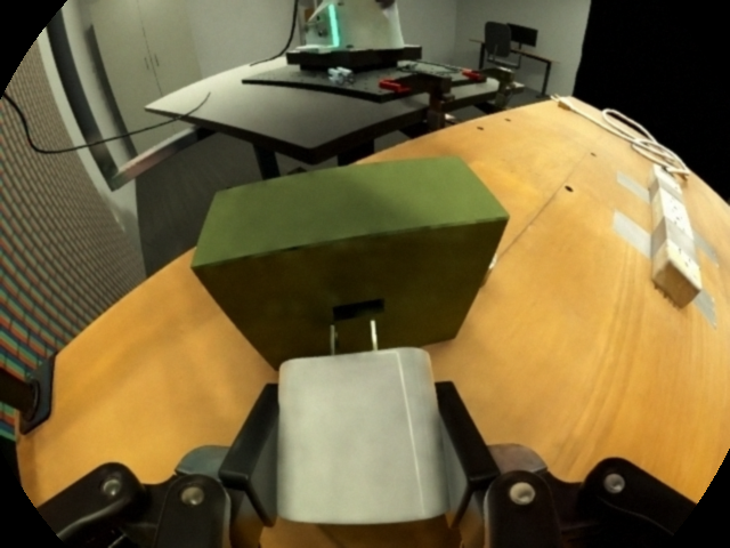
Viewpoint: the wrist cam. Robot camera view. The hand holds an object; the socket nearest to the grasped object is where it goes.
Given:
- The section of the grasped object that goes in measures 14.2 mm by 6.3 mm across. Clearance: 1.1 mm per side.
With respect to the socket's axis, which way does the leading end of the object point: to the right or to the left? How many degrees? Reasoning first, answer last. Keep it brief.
Leading end at (353, 322)
50 mm back along its center line: (363, 486)
If it were straight, that would be at (385, 484)
The difference has a component of 22.4 px to the left
At about 3.91 px/mm, that's 22.4 / 3.91 = 5.7 mm
Its rear end leans asin(5.7 / 50) = 7° that way, so its leading end points to the right
=> 7° right
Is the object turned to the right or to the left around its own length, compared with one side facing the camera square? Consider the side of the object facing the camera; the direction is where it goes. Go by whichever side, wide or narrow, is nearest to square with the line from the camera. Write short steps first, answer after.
Across its leading end, its midline runs from (332, 325) to (375, 319)
Square to the camera, that would run from (331, 323) to (375, 321)
So it's rolled about 9° to the left
=> Left
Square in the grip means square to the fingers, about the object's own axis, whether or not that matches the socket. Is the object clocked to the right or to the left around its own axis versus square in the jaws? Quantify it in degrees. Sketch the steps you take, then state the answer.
Across its leading end, its midline runs from (332, 325) to (375, 319)
Square in the fingers, that would run from (331, 323) to (375, 321)
So it's rolled about 8° to the left
=> 8° left
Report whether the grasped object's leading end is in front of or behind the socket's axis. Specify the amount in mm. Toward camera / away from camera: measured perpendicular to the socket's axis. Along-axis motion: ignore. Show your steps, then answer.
Leading end at (353, 322), socket at (358, 310)
Gap along the axis ≈ 1.6 mm
Pushed straight in, it lands at (353, 318)
Its miss has a component of 7.1 px away from the viewer
Scale that way ≈ 1.62 px/mm
Offset = 7.1 / 1.62 = 4.4 mm
=> 4.4 mm behind
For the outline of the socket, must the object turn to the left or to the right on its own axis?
Right
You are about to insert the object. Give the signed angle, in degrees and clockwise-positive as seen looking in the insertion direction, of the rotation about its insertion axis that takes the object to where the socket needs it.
+6°
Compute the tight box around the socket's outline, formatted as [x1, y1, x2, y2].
[330, 298, 384, 321]
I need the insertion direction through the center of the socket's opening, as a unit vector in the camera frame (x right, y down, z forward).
[-0.18, -0.76, 0.63]
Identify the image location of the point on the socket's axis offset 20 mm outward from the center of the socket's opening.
(370, 370)
